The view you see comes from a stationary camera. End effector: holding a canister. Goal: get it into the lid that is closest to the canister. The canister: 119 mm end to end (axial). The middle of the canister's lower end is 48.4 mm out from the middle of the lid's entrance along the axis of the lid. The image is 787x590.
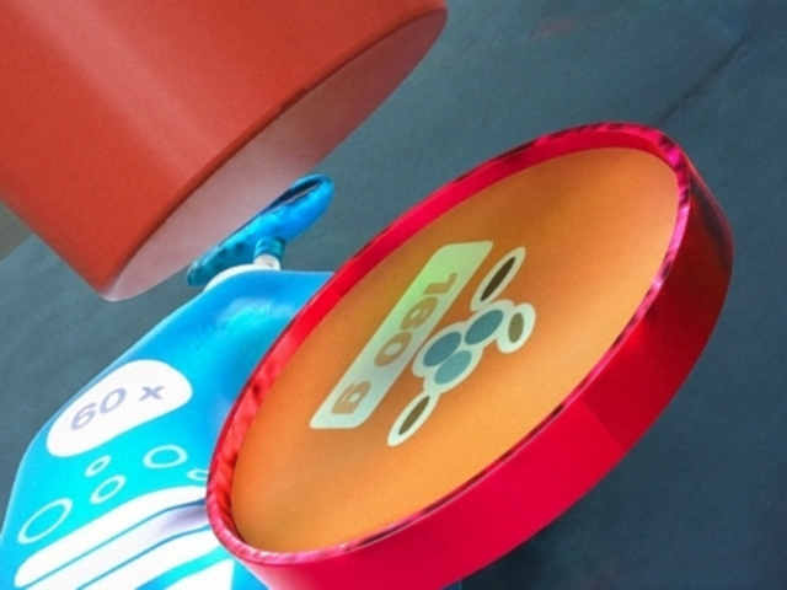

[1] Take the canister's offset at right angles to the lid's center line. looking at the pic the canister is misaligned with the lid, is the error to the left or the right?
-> to the left
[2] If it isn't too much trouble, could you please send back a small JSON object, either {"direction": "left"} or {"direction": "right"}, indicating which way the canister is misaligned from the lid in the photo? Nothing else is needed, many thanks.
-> {"direction": "left"}
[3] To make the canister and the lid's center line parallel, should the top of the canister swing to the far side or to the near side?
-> Near side
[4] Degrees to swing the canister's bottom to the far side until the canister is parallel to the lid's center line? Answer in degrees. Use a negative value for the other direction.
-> 29
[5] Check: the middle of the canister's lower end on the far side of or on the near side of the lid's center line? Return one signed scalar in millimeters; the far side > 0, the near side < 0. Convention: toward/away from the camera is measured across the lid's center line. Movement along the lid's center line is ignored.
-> -0.4
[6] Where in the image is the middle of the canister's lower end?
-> (280, 158)
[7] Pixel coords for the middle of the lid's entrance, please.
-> (439, 333)
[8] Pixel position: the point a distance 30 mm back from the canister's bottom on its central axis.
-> (176, 36)
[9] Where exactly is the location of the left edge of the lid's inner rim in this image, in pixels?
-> (223, 523)
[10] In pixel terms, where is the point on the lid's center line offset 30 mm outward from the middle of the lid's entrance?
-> (344, 224)
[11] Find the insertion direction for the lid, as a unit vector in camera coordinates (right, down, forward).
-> [0.60, 0.69, 0.40]
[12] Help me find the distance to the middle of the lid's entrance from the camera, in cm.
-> 59.1 cm
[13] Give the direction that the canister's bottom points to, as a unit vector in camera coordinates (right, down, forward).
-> [0.65, 0.76, -0.08]
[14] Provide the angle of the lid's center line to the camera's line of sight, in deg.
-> 65°
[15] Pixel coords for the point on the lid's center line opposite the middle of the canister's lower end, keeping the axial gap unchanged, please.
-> (283, 155)
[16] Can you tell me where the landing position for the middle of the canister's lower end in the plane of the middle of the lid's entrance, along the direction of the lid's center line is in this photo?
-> (437, 337)
